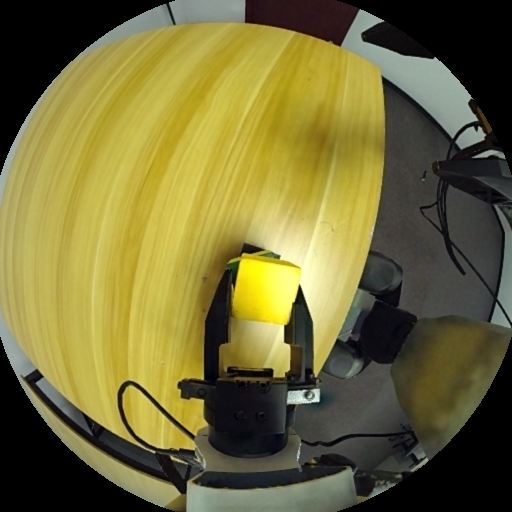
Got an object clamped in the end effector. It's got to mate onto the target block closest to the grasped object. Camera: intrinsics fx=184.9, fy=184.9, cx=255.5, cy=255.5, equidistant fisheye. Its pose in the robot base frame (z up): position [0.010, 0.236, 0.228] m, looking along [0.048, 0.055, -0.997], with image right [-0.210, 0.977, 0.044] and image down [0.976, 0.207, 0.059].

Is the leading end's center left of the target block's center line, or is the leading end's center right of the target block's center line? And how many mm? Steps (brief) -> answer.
Leading end at [261, 280], target block at [256, 280]
Gap along the axis ≈ 0.4 mm
Pushed straight on, it lands at [261, 280]
Its miss has a component of 5.2 px right
Scale that way ≈ 1.22 px/mm
Offset = 5.2 / 1.22 = 4.3 mm
Final answer: 4.3 mm right
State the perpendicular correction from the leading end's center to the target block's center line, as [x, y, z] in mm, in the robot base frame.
[1.5, -4.0, 0.0]
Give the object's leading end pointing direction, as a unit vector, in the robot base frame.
[-0.01, 0.00, -1.00]
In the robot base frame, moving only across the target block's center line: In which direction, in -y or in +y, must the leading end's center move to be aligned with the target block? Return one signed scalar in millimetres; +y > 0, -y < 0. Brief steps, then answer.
Move right ≈ -4.2 mm, along [-0.21, 0.98, 0.00]
Move down in the image ≈ 0.6 mm, along [0.98, 0.21, 0.00]
y: -4.2 × 0.98 + 0.6 × 0.21 = -4.0 mm
Final answer: -4.0
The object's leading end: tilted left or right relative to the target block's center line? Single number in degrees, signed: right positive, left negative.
0
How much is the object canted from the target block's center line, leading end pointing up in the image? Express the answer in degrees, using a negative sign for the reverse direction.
1
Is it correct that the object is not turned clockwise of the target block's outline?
No
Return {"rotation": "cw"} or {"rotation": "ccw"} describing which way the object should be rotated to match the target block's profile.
{"rotation": "ccw"}
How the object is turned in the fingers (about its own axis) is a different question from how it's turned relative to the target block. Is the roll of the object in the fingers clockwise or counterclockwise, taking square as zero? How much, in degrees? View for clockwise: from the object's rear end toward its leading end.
7° clockwise
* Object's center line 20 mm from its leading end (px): [263, 285]
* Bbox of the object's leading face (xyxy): [234, 252, 288, 306]
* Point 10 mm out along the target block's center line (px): [256, 283]
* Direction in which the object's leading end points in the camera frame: [-0.04, -0.07, 1.00]
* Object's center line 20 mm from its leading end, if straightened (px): [263, 285]
